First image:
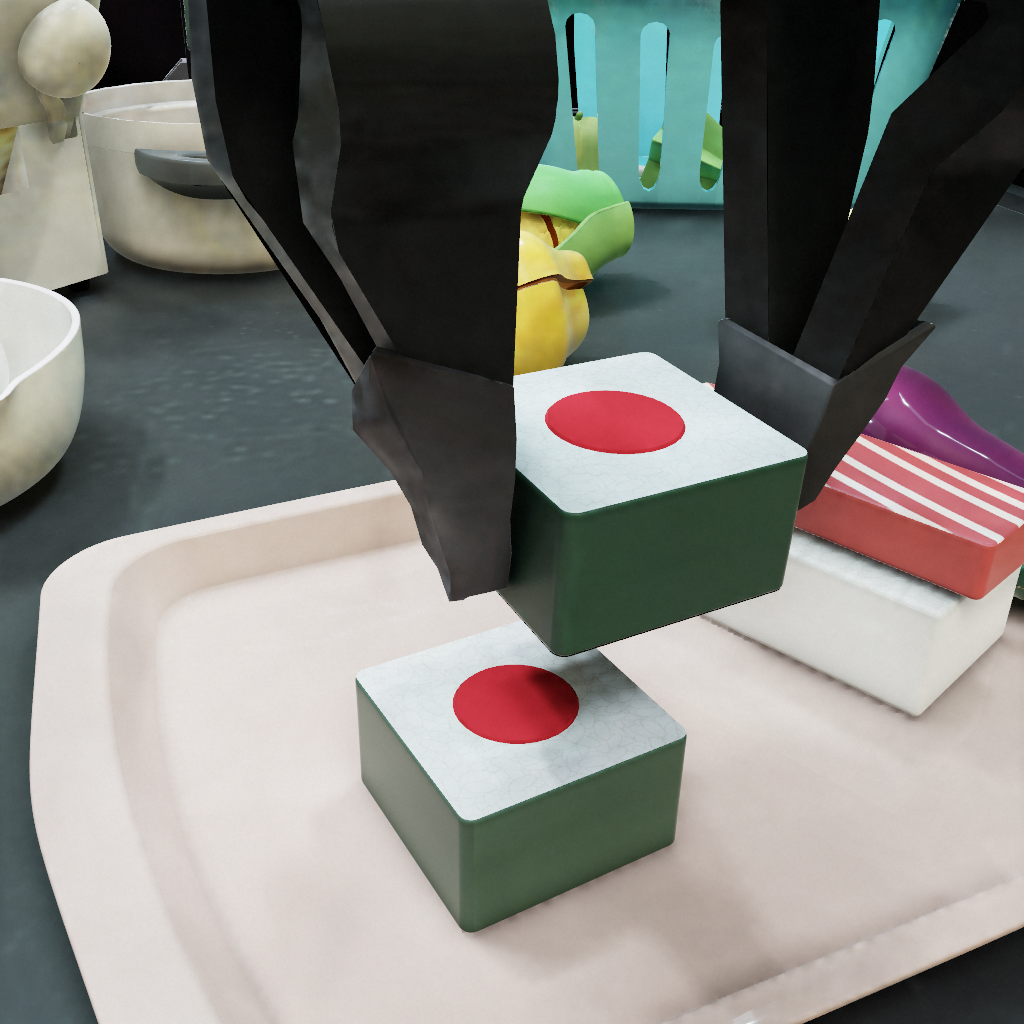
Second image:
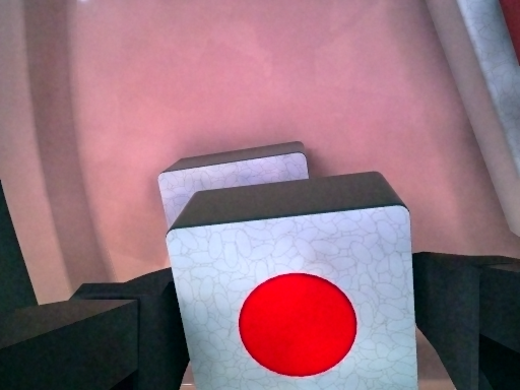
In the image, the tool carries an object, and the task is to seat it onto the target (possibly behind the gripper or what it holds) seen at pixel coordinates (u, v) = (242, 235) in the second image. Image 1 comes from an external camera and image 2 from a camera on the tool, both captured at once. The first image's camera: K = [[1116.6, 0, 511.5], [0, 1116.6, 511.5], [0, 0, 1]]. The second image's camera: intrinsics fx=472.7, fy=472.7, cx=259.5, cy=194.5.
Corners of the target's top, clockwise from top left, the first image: (349, 670), (555, 606), (694, 733), (464, 824)
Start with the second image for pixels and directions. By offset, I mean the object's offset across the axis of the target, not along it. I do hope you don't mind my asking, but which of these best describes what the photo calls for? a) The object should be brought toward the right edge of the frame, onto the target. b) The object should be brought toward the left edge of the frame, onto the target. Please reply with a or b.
b
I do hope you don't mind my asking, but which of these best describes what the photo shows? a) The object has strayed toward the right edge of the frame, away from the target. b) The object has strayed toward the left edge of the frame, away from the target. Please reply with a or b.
a
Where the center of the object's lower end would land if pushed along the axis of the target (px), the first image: (594, 679)
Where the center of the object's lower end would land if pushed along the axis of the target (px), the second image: (295, 233)
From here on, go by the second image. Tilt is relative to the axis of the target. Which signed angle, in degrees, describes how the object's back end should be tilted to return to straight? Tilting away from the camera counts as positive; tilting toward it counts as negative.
-3°
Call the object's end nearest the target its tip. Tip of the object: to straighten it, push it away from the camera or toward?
Away
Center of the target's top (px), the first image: (515, 700)
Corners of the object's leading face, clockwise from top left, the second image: (190, 190), (382, 168), (393, 341), (220, 354)
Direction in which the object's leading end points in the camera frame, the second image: [0.06, -0.29, 0.96]
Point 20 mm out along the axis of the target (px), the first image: (518, 585)
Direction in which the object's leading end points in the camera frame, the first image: [-0.04, 0.86, 0.51]
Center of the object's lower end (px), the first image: (602, 554)
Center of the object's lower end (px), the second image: (295, 268)
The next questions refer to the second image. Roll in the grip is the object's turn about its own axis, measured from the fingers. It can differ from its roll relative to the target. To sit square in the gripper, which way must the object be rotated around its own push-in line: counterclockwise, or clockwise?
It must be rotated clockwise, by 2 degrees.
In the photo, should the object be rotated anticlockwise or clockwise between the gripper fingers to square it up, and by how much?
It should be rotated 2° clockwise between the fingers.
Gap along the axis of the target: 21.9 mm
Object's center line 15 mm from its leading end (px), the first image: (611, 461)
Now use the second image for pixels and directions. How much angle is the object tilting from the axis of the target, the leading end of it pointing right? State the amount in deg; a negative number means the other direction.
-1
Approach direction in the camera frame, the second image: [0.06, -0.24, 0.97]
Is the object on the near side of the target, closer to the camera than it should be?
Yes
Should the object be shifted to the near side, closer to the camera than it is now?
No
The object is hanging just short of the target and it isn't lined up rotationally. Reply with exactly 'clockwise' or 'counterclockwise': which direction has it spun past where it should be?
clockwise
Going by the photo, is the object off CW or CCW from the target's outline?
It's off 2° CW.
